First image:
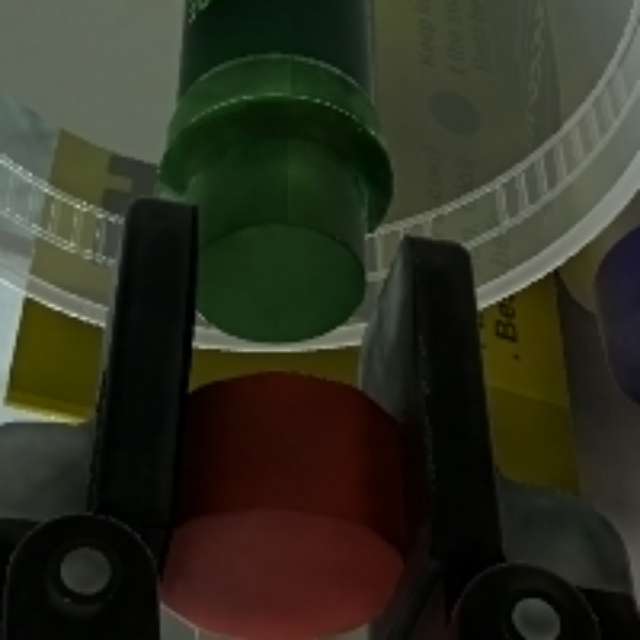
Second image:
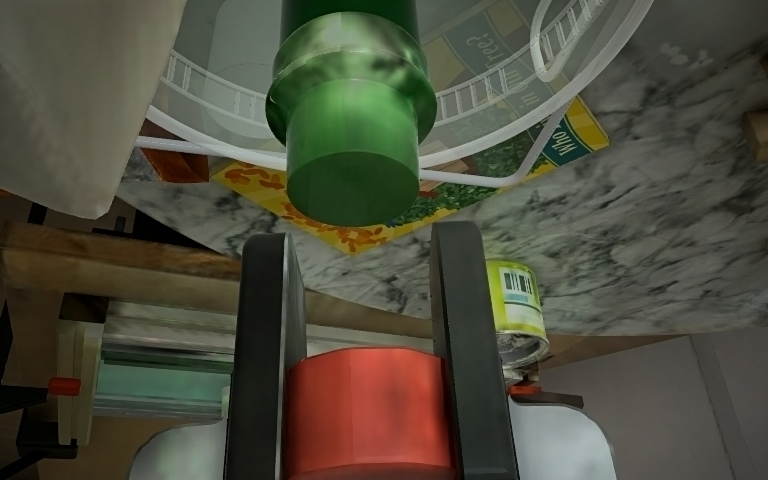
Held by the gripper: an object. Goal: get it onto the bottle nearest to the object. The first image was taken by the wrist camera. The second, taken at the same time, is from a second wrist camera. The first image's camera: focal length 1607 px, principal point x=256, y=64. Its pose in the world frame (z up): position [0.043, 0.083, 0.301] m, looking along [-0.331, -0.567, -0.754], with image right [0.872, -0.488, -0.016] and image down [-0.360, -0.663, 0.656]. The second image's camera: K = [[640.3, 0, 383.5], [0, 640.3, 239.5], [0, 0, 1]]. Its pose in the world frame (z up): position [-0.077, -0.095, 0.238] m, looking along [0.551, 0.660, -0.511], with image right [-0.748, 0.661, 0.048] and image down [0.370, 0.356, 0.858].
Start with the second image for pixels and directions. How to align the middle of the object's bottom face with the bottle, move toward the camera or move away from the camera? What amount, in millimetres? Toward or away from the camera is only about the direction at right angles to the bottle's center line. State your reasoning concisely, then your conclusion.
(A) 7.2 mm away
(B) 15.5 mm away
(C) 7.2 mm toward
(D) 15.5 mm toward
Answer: The second image: leading end at x=369, y=375, bottle at x=353, y=193
The first image: leading end at x=277, y=444, bottle at x=275, y=286
Let g be the gap along the axis, d the offset away from the second image's camera, and s the offset to the right in the second image
s ≈ 1.4 mm
In the second image it looks 25.8 mm out along the axis: 0.82 g + 0.57 d = 25.8
In the first image it looks 15.0 mm out along the axis: 0.75 g - 0.64 d - 0.15 s = 15.0
Solving: g = 26.4 mm, d = 7.2 mm
Final answer: C

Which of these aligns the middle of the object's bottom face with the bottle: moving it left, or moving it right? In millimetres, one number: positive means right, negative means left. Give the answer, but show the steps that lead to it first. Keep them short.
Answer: Leading end at x=369, y=375, bottle at x=353, y=193
Gap along the axis ≈ 26.4 mm
Pushed straight on, it lands at x=363, y=218
Its miss has a component of 8.7 px right
Scale that way ≈ 6.35 px/mm
Offset = 8.7 / 6.35 = 1.4 mm
Final answer: -1.4
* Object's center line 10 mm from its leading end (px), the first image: x=277, y=536
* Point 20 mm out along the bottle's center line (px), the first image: x=274, y=435
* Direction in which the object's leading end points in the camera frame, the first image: [0.01, -0.66, 0.75]
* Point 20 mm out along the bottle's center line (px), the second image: x=357, y=313
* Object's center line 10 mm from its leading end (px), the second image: x=371, y=448
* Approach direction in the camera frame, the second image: [-0.05, -0.86, 0.51]
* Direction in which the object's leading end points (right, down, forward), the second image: [-0.04, -0.86, 0.51]
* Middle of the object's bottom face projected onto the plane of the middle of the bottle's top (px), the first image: x=279, y=241
